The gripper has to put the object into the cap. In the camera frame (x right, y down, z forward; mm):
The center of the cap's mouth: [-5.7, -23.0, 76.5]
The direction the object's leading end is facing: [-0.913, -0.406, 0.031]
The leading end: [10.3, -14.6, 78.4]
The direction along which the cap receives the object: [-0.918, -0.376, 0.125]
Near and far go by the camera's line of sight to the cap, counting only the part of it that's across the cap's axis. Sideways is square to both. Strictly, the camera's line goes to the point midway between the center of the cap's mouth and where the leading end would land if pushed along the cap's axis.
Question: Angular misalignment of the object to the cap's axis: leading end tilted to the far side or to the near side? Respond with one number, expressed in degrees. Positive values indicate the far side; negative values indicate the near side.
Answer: -5
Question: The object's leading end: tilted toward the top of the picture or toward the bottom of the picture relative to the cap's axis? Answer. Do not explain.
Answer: up
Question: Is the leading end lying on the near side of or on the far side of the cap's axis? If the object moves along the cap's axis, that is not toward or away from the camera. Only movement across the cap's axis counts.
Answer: far side
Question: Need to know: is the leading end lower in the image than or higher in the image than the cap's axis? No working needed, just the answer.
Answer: lower
